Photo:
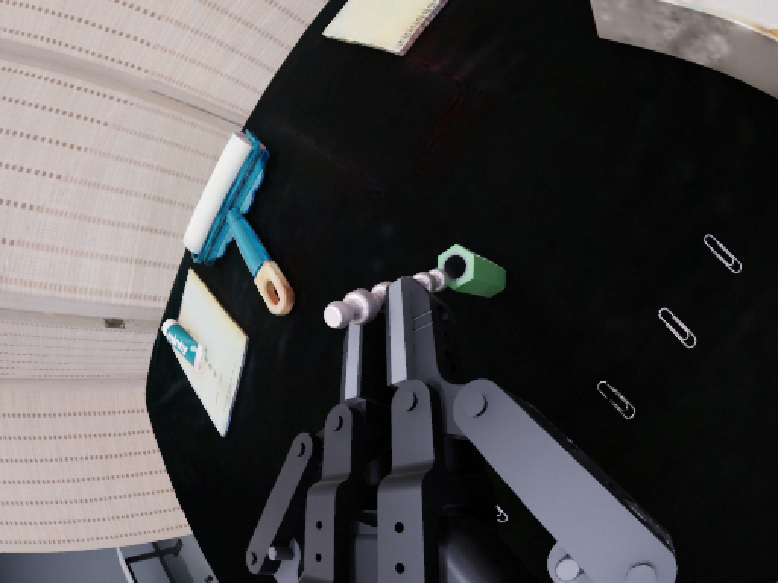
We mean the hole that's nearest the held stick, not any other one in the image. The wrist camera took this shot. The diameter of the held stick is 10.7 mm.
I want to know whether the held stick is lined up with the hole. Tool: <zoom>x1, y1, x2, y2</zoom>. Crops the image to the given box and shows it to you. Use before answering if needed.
<zoom>360, 200, 520, 360</zoom>
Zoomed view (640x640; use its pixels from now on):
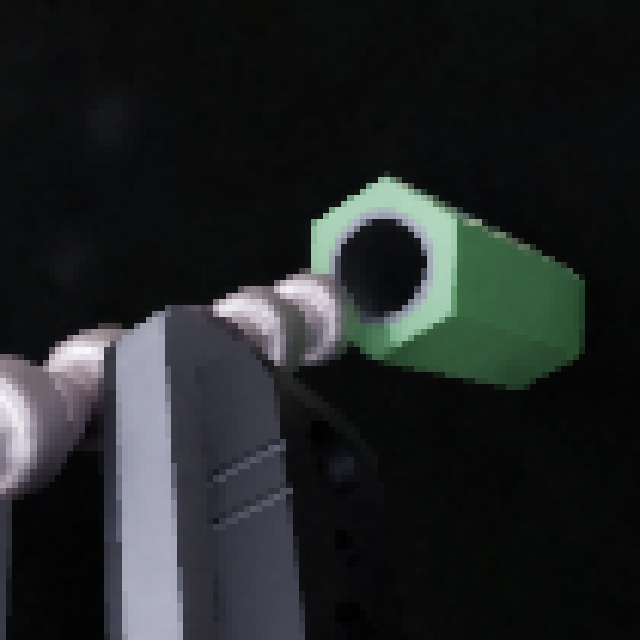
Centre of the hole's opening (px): (380, 266)
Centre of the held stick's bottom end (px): (315, 316)
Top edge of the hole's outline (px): (394, 218)
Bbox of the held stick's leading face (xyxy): [273, 271, 359, 362]
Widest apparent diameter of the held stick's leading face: 92 px
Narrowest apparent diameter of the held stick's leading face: 84 px
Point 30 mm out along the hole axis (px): (252, 223)
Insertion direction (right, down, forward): [0.59, 0.08, 0.81]
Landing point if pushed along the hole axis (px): (329, 320)
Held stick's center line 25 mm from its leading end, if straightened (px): (201, 289)
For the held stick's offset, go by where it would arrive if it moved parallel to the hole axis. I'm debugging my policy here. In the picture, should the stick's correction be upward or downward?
Upward
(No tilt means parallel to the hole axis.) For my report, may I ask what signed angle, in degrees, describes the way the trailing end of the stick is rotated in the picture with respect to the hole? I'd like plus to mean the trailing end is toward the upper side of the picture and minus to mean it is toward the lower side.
-12°
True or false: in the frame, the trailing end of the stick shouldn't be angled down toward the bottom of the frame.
True
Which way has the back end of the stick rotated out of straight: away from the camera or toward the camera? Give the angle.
Toward the camera, 10°
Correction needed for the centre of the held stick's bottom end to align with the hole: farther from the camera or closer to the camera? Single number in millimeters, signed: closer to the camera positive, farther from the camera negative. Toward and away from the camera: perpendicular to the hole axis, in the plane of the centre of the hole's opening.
+5
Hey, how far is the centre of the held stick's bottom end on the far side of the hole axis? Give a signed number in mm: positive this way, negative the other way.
+5
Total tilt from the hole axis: 15 deg
